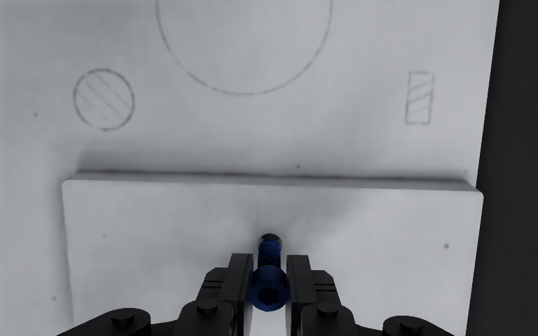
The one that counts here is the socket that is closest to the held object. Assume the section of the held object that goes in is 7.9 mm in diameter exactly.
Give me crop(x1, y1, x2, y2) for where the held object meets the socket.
crop(230, 220, 330, 320)
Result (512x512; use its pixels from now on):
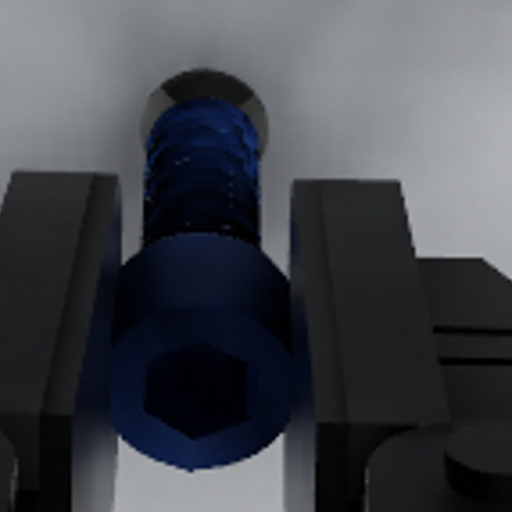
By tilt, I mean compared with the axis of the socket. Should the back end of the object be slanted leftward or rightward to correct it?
It should be slanted leftward.
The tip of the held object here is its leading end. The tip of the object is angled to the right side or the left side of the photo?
It is angled to the left side.
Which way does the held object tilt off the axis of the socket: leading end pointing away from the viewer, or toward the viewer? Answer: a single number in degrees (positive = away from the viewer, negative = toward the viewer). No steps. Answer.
-9.1
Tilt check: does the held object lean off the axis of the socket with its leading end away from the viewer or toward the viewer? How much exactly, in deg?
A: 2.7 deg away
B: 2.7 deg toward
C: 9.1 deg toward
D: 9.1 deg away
C
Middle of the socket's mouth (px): x=204, y=130
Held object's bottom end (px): x=202, y=141
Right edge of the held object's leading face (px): x=259, y=144
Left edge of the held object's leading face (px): x=146, y=137
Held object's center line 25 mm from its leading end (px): x=199, y=361
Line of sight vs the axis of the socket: 22.9 deg
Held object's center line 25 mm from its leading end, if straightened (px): x=190, y=304
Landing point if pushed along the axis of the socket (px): x=203, y=130
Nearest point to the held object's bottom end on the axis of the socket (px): x=203, y=140
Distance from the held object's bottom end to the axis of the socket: 0.1 mm
